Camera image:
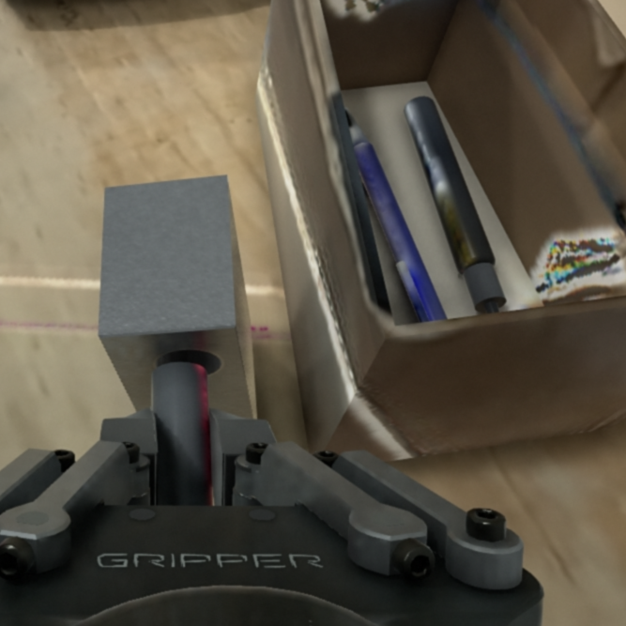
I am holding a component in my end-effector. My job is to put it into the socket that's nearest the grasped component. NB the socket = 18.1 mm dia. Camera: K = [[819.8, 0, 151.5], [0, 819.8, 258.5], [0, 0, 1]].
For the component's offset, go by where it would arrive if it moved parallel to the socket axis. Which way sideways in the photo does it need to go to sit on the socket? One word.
right

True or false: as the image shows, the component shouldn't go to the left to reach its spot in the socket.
True

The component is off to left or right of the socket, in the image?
Left
